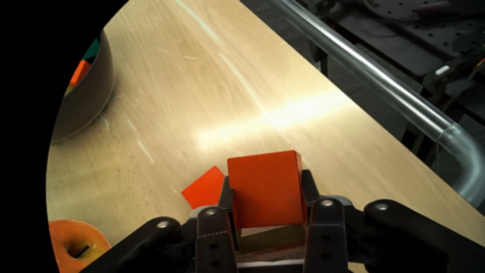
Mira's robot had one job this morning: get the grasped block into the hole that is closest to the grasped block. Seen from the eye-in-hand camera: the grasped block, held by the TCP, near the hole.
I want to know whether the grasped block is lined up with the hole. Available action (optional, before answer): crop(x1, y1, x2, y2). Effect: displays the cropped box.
crop(200, 83, 390, 273)
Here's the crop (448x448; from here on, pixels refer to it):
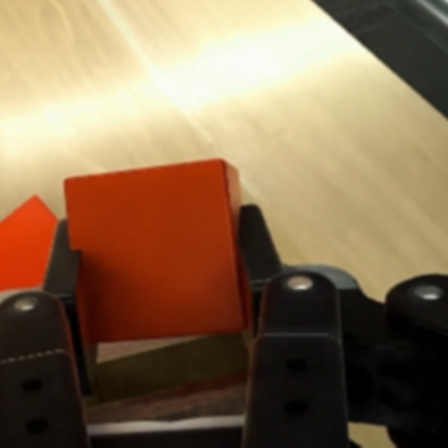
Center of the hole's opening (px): (162, 366)
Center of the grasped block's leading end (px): (172, 330)
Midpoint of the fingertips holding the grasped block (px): (161, 253)
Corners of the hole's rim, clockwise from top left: (91, 364), (240, 327), (249, 368), (72, 411)
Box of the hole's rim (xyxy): [72, 327, 249, 411]
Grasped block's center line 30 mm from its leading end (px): (156, 185)
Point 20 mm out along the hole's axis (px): (138, 279)
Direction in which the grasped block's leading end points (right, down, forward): [0.11, 0.98, -0.14]
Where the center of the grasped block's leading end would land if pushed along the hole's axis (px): (186, 379)
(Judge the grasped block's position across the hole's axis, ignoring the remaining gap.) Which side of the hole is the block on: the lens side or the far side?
the lens side
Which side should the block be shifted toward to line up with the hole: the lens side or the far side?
the far side
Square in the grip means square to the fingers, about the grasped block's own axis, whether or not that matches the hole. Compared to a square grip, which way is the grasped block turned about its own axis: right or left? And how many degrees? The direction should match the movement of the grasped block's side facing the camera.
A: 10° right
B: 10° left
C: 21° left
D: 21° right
B
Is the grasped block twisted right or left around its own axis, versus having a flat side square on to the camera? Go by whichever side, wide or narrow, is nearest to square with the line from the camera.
Left
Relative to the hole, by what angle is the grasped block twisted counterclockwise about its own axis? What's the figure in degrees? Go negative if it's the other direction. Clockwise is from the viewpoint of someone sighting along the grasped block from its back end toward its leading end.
-7
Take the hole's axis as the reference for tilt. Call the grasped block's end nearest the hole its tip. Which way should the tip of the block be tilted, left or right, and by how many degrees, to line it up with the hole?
Right, 9 degrees
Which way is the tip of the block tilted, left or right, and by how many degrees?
Left, 9 degrees
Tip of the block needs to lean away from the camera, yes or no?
Yes
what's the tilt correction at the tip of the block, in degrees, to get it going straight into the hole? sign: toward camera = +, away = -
-7°
